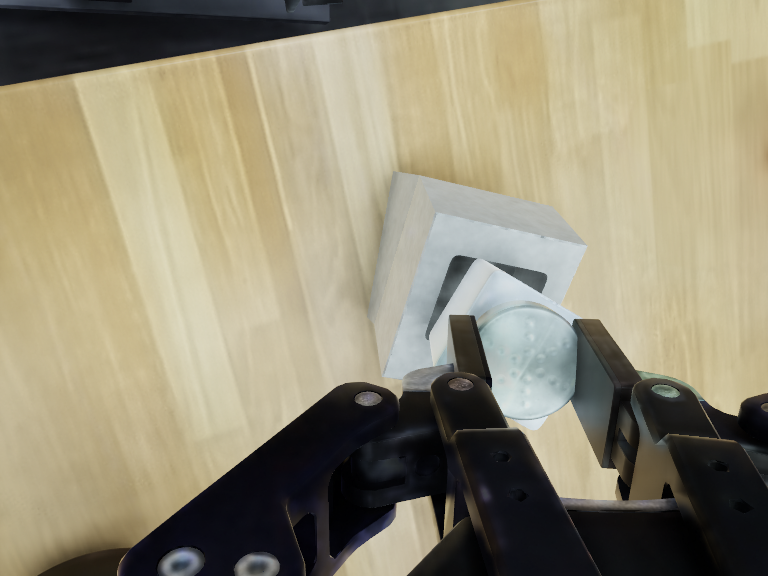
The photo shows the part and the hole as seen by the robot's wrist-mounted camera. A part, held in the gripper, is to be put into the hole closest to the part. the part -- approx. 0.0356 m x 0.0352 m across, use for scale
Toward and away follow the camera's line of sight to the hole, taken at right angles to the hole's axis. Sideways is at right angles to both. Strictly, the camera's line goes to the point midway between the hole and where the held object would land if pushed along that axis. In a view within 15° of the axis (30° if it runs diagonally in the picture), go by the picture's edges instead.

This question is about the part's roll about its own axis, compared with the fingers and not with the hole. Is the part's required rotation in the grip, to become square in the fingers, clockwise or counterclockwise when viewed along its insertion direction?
Counterclockwise
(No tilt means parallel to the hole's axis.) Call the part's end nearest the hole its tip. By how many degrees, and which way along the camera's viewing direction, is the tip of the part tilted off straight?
24° away from the camera
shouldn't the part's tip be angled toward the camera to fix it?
yes
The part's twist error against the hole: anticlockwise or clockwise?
The twist error is clockwise.
